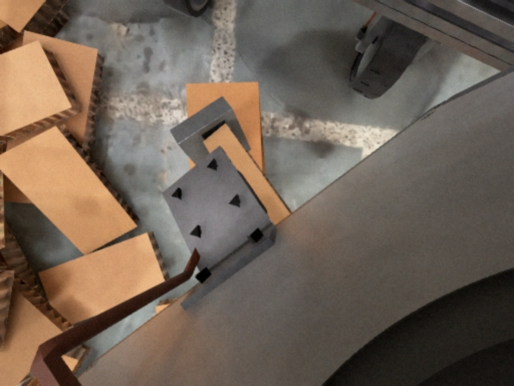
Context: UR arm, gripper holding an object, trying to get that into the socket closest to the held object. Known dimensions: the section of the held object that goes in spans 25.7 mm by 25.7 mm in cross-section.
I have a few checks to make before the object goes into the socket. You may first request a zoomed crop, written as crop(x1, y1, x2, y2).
crop(160, 100, 290, 230)
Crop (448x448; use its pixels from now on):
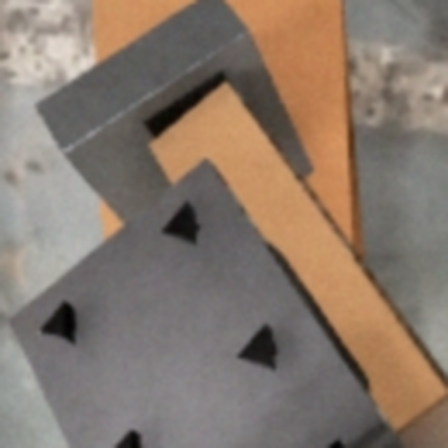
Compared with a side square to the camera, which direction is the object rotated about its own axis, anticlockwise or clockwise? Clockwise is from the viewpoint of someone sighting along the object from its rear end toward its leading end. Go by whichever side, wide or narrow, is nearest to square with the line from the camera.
Anticlockwise
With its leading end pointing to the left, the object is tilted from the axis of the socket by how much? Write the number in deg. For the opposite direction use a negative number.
-2
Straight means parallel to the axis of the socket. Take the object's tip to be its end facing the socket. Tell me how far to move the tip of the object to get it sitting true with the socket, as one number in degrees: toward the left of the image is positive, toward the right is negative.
2°
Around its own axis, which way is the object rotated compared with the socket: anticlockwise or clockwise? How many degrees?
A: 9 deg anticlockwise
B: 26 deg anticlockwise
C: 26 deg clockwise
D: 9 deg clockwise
A
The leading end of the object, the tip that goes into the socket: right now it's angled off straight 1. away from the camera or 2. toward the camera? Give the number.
1
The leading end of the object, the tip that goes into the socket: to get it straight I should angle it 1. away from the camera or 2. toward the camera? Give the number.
2
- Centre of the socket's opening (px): [204, 126]
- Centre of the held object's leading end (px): [213, 140]
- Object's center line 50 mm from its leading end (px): [295, 264]
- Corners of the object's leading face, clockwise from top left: [148, 144], [226, 80], [274, 136], [202, 194]
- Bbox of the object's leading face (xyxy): [148, 80, 274, 194]
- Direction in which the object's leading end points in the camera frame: [-0.46, -0.70, 0.55]
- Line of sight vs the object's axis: 43 deg
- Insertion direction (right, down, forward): [-0.50, -0.71, 0.50]
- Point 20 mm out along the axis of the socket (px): [237, 173]
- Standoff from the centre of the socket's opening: 5.8 mm
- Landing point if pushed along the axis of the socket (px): [204, 127]
